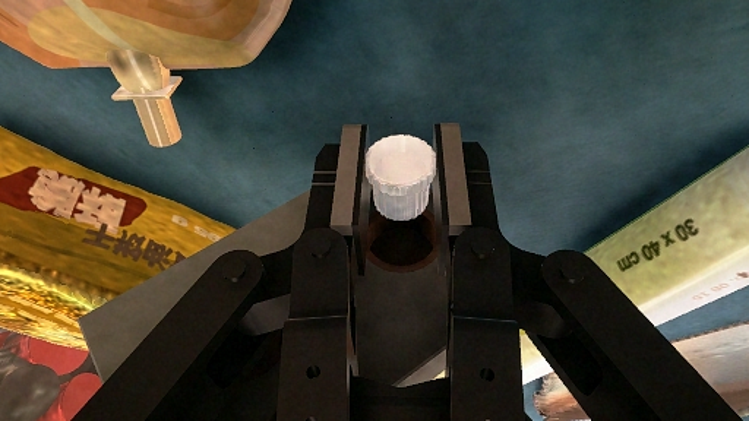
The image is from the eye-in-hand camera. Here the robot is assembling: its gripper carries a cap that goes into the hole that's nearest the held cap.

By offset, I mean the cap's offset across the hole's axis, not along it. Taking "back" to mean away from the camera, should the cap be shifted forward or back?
forward
